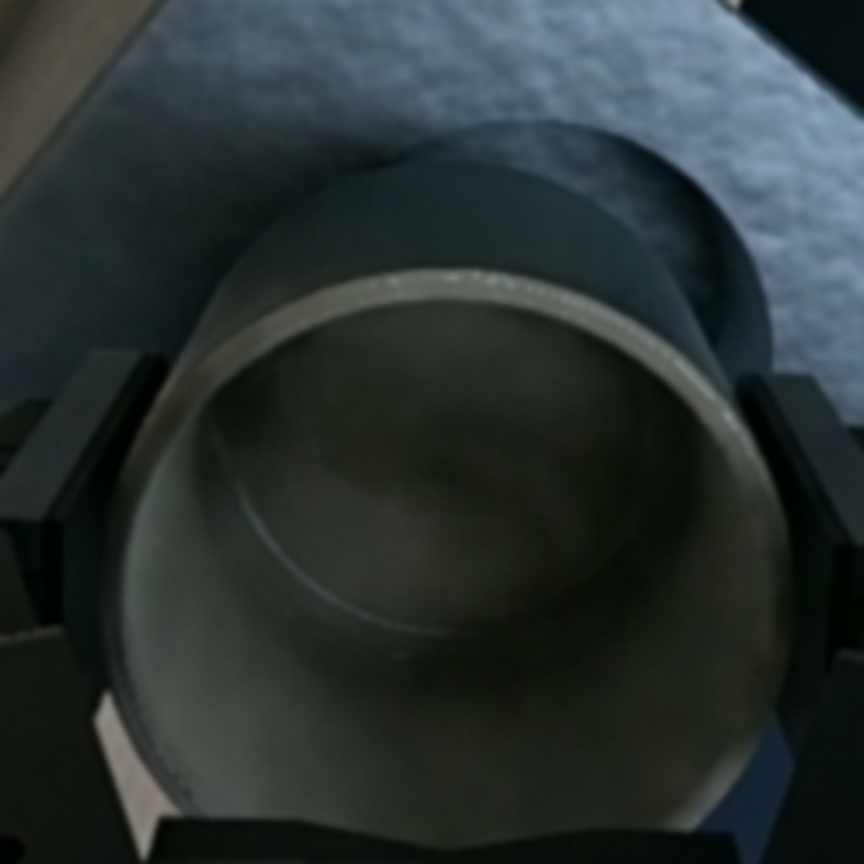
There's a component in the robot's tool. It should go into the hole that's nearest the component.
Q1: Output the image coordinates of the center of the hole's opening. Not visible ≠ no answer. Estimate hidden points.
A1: (522, 369)
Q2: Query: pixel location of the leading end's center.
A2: (448, 414)
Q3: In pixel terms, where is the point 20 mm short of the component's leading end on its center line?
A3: (447, 502)
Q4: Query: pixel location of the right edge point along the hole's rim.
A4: (769, 312)
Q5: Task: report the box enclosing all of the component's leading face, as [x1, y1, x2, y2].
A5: [185, 157, 711, 659]
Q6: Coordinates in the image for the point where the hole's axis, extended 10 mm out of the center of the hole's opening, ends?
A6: (532, 404)
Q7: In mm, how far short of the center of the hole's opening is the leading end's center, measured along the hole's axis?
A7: 13.1 mm
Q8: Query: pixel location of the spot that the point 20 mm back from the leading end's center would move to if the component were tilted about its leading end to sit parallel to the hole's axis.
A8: (462, 502)
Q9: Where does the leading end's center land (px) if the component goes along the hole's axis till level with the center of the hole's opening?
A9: (441, 367)
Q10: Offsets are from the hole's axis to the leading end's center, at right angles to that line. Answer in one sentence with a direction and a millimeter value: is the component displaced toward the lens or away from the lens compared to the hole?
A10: It is displaced 2.4 mm toward the lens.
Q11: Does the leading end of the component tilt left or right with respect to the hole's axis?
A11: Right
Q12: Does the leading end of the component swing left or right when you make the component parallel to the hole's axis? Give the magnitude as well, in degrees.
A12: 4° left
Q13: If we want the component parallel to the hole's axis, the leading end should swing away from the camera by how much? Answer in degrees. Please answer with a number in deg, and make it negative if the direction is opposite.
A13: -1
